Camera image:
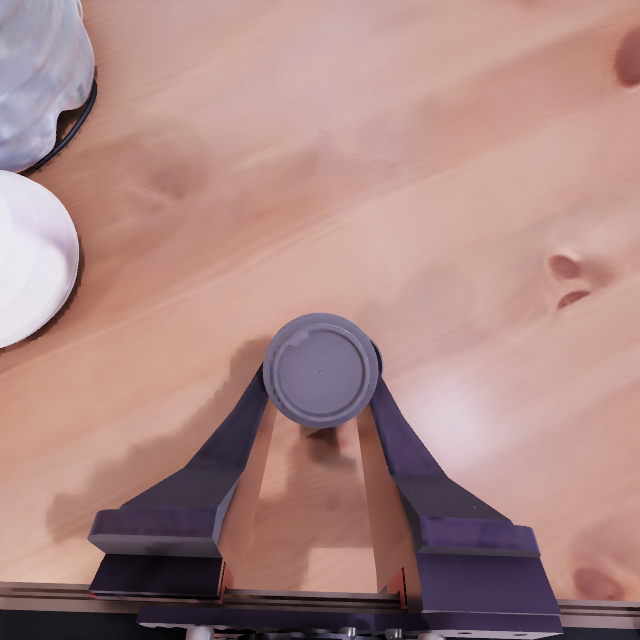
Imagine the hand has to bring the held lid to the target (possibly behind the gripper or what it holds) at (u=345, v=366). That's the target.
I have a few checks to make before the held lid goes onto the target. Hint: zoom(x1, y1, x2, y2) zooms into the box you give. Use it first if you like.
zoom(190, 250, 420, 480)
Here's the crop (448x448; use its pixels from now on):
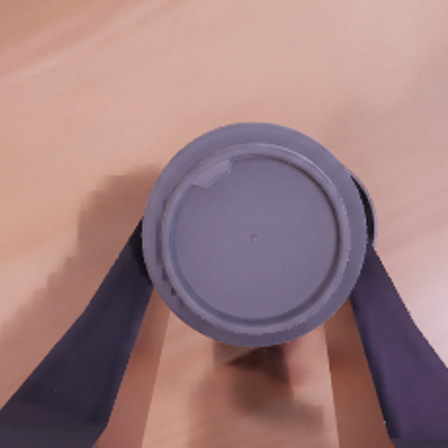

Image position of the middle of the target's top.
[303, 226]

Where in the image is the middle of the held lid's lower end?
[254, 233]

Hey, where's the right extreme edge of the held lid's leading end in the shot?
[365, 232]

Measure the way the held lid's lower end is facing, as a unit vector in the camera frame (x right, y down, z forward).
[-0.03, -0.03, 1.00]

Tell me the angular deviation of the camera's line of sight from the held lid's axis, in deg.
9 degrees

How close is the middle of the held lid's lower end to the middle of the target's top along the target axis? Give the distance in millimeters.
Unclear from nearly end-on: probably 32 to 50 mm. A look from the side would settle it.

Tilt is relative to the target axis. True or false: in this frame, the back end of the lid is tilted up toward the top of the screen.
False

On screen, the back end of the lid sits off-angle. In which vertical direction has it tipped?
Down

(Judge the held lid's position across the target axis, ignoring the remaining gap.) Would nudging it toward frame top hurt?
No

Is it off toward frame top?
No
